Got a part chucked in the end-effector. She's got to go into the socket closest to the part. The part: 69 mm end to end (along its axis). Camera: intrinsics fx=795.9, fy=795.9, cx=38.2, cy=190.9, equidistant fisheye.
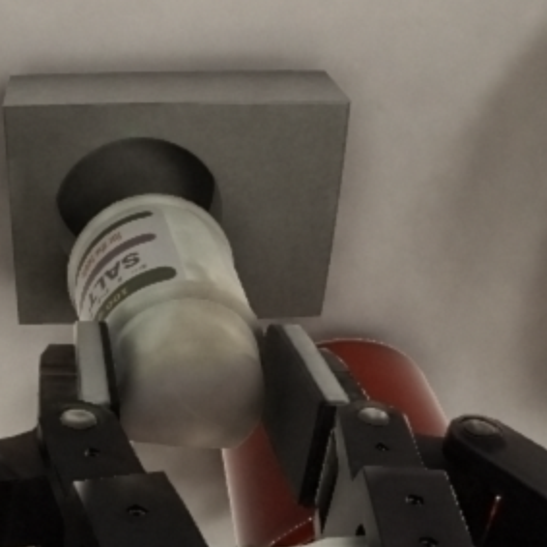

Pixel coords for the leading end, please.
(150, 271)
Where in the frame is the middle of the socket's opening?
(138, 216)
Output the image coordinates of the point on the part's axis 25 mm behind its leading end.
(164, 313)
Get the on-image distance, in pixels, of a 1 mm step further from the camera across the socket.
3.3
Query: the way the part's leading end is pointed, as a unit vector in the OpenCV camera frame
[-0.02, -0.31, 0.95]
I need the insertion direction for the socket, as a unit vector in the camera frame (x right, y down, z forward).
[0.05, -0.45, 0.89]
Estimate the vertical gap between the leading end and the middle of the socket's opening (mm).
6
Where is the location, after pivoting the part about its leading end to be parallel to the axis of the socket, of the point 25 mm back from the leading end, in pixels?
(157, 326)
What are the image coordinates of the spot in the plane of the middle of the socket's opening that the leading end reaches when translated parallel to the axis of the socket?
(148, 259)
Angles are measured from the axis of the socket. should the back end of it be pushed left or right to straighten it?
left
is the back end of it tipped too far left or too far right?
right
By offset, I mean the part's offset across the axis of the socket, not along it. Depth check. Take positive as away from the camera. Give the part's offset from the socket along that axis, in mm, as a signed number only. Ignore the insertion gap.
+14
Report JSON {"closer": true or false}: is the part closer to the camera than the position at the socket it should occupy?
{"closer": false}
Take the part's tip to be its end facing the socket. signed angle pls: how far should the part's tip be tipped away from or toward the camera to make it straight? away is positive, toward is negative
-8°
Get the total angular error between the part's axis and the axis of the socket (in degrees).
9
